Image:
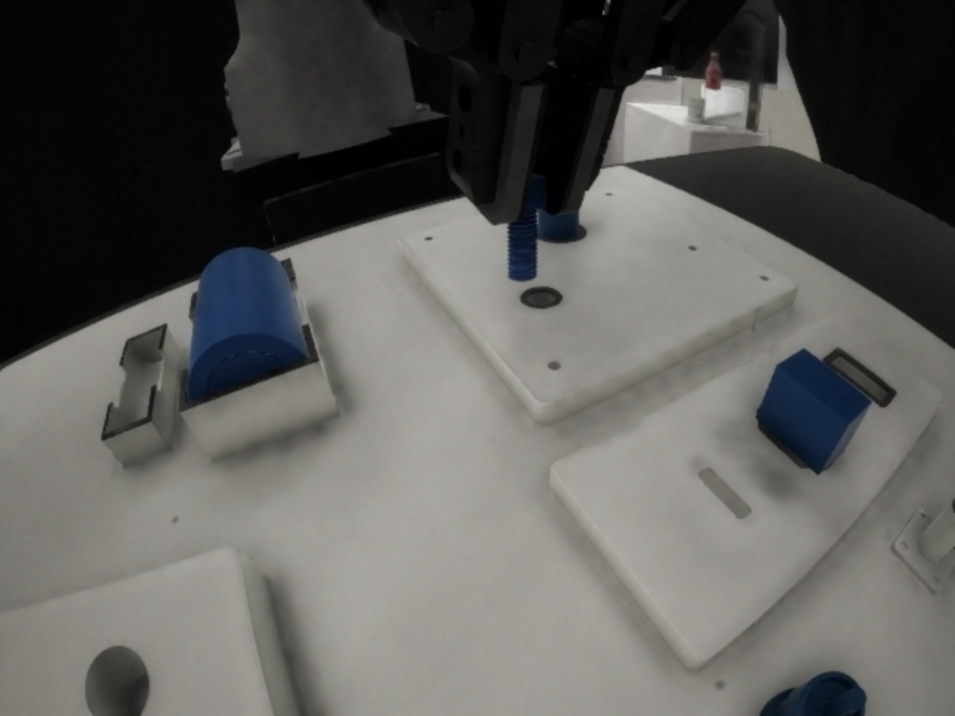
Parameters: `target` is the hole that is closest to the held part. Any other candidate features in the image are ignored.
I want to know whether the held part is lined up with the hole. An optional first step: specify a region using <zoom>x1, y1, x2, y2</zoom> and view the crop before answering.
<zoom>390, 190, 590, 390</zoom>
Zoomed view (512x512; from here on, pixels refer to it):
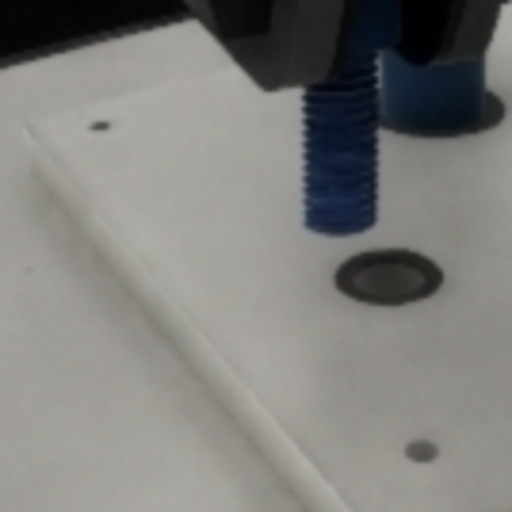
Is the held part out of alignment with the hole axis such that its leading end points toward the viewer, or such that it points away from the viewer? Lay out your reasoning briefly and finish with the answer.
Leading end at (340, 224)
10 mm back along its center line: (340, 137)
If it were straight, that would be at (337, 142)
The difference has a component of 7.2 px away from the viewer
At about 4.09 px/mm, that's 7.2 / 4.09 = 1.8 mm
Its top leans asin(1.8 / 10) = 10° that way, so its leading end points toward the viewer
Final answer: toward
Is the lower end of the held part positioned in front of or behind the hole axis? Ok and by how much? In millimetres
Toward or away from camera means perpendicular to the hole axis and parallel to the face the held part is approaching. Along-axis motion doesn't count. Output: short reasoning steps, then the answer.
Leading end at (340, 224), hole at (388, 276)
Gap along the axis ≈ 11.3 mm
Pushed straight in, it lands at (343, 309)
Its miss has a component of 32.4 px toward the viewer
Scale that way ≈ 4.65 px/mm
Offset = 32.4 / 4.65 = 7.0 mm
Final answer: in front, 7.0 mm
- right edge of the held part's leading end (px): (378, 224)
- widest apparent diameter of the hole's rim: 73 px
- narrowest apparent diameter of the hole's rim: 39 px
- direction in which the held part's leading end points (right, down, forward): [0.03, 0.87, 0.49]
